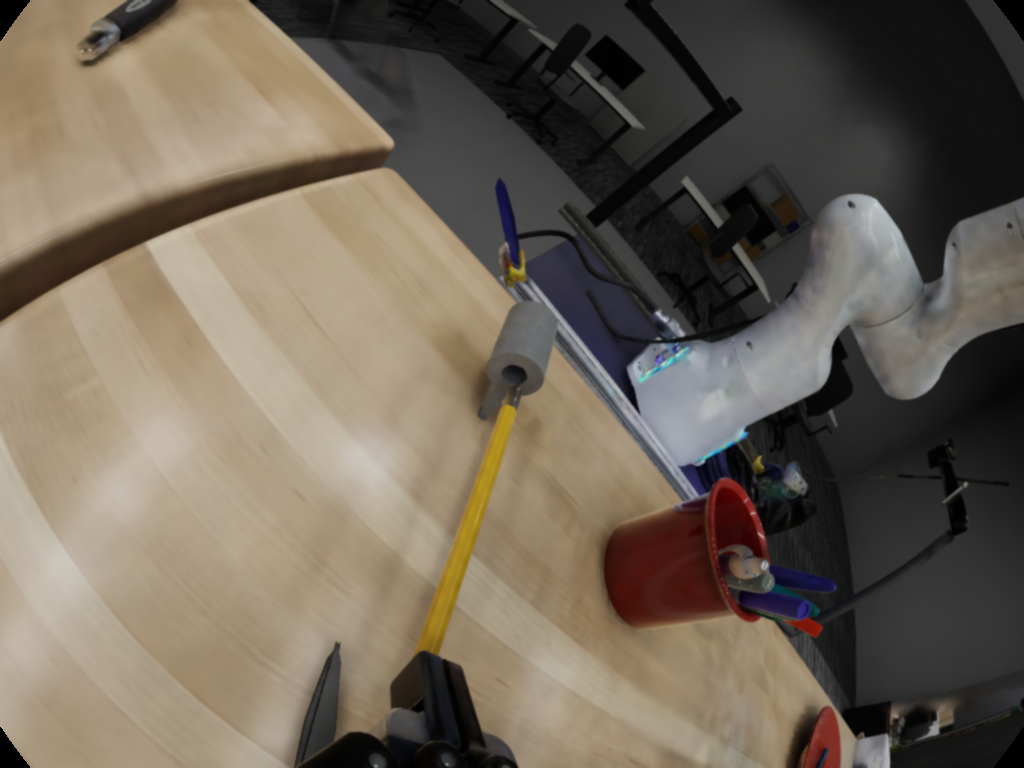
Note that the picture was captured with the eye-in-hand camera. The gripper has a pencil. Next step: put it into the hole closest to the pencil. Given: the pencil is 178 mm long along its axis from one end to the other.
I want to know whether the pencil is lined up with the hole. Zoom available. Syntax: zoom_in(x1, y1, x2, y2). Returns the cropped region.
zoom_in(470, 340, 570, 440)
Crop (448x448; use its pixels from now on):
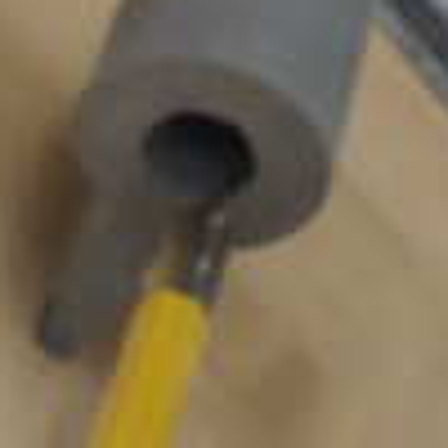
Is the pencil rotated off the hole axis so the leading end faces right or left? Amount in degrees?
1° right
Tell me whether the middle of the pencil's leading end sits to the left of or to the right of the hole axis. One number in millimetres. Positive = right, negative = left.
3
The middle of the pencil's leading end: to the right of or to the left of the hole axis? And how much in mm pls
3 mm right
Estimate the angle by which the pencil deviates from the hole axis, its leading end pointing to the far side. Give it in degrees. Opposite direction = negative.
1
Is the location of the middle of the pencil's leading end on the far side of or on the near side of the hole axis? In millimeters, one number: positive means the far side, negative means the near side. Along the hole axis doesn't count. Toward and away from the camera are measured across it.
2
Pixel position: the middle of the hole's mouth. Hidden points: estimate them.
(200, 157)
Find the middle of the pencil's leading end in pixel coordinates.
(206, 218)
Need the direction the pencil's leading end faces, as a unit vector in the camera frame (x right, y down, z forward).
[0.23, -0.67, 0.71]
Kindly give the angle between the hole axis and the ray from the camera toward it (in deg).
45
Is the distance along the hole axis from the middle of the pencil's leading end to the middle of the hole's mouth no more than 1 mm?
no
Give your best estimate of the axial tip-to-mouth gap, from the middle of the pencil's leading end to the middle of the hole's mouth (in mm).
6
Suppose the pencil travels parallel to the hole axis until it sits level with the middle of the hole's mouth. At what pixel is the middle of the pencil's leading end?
(219, 178)
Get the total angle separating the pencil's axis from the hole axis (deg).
1
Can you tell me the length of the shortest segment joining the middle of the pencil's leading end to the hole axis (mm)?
4
